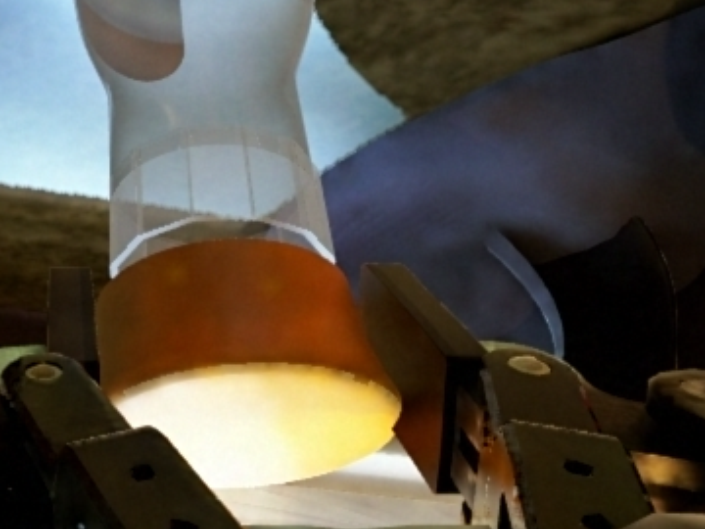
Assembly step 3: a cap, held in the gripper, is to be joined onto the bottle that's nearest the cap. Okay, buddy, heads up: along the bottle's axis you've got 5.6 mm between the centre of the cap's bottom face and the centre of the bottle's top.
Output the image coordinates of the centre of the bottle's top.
[220, 278]
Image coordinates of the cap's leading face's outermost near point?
[214, 238]
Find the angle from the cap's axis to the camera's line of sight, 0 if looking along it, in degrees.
62
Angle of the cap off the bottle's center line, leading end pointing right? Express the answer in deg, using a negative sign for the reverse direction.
-2
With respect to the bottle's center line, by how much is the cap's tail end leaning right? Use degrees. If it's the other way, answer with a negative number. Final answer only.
+2
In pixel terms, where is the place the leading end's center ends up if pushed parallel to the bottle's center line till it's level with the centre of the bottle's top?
[218, 279]
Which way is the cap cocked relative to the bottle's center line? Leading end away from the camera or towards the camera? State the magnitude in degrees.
2° towards
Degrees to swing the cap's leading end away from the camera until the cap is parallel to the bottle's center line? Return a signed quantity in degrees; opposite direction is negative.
+2
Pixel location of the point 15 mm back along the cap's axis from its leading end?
[231, 384]
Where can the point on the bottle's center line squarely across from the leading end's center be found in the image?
[222, 305]
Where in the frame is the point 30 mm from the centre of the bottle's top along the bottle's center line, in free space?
[234, 437]
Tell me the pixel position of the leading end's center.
[220, 305]
